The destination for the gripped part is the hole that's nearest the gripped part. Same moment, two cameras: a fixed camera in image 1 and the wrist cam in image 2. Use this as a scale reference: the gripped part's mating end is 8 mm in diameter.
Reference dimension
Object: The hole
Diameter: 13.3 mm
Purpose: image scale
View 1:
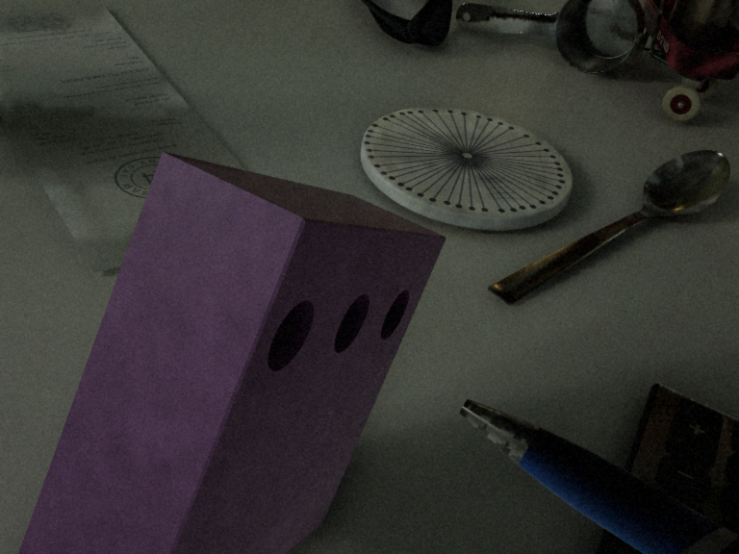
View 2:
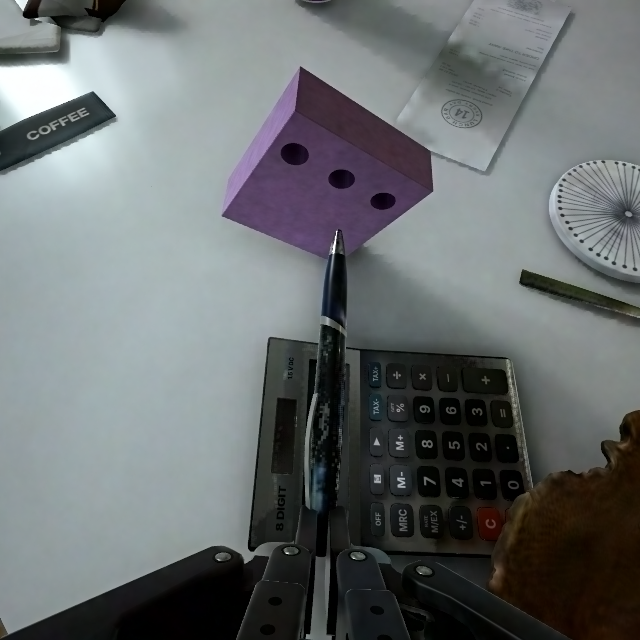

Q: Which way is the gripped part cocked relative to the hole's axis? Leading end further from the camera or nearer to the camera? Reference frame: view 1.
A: nearer
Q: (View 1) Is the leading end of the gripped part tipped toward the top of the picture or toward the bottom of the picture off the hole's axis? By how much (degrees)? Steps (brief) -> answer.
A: Leading end at (463, 405)
30 mm back along its center line: (602, 491)
If it were straight, that would be at (608, 482)
The difference has a component of 10.9 px toward the bottom of the picture
At about 5.4 px/mm, that's 10.9 / 5.4 = 2.0 mm
Its back end leans asin(2.0 / 30) = 4° that way, so its leading end points toward the top of the picture
Final answer: 4° up
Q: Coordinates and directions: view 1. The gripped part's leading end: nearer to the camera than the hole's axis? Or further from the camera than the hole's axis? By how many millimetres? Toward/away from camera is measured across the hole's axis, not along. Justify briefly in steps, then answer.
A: View 1: leading end at (463, 405), hole at (352, 323)
View 2: leading end at (338, 231), hole at (341, 179)
Let g be the gap along the axis, d the offset away from view 1's camera, and s the offset downward in view 1
s ≈ 4.3 mm
In view 1 it looks 27.1 mm out along the axis: 0.95 g + 0.31 d = 27.1
In view 2 it looks -0.3 mm across the axis (right is positive): 0.66 d - 0.75 s = -0.3
Solving: g = 27.1 mm, d = 4.4 mm
Final answer: 4.4 mm further
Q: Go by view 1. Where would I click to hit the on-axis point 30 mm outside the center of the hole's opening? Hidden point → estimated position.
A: (484, 391)
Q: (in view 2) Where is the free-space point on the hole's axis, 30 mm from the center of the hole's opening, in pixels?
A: (339, 228)
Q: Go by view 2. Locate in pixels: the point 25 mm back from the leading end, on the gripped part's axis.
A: (335, 277)
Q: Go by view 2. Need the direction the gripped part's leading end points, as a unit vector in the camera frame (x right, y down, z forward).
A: [0.06, -0.94, 0.33]
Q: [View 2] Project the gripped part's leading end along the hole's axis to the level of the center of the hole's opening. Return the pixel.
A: (340, 188)
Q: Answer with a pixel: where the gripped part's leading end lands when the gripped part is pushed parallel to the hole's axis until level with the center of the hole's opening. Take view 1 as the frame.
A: (348, 345)
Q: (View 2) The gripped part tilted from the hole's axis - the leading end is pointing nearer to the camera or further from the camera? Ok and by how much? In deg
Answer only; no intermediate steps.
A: 5° nearer
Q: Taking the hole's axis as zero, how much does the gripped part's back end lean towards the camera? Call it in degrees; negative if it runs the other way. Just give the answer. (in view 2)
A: -5
